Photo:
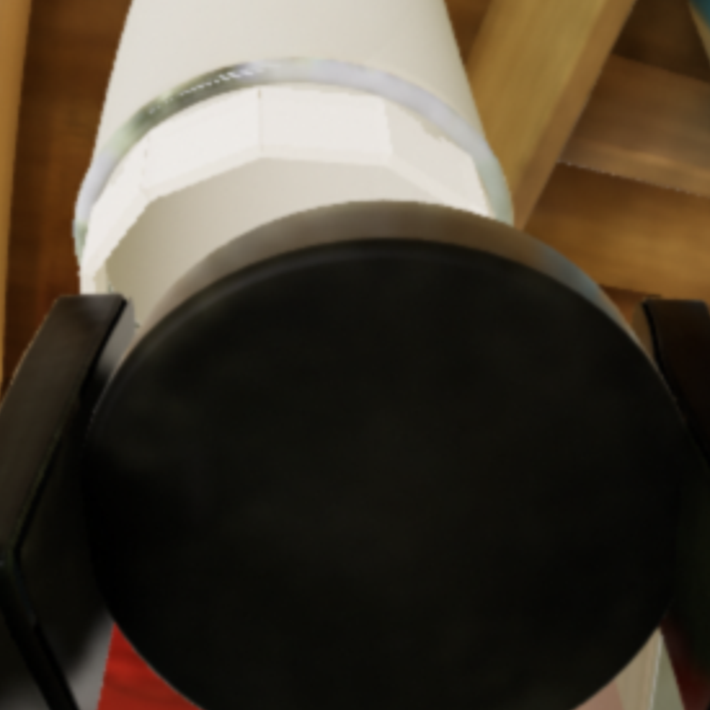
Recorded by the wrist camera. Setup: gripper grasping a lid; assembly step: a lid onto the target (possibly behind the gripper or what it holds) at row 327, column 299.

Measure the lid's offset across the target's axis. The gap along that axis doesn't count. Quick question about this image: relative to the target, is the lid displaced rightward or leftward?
It's displaced rightward.
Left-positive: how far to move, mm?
6.8 mm
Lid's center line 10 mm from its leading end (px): [387, 528]
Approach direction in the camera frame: [-0.13, -0.66, 0.74]
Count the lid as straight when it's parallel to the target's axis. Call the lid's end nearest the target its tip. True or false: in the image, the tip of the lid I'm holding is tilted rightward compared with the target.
True
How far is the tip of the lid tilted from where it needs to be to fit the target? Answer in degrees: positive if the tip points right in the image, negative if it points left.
+4°
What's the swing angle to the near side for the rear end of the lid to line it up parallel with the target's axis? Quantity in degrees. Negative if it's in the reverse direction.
-25
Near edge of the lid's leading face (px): [372, 193]
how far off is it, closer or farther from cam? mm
farther, 2.3 mm
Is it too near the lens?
No
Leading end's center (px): [385, 470]
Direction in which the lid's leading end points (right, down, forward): [-0.05, -0.29, 0.96]
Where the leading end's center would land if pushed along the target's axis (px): [367, 336]
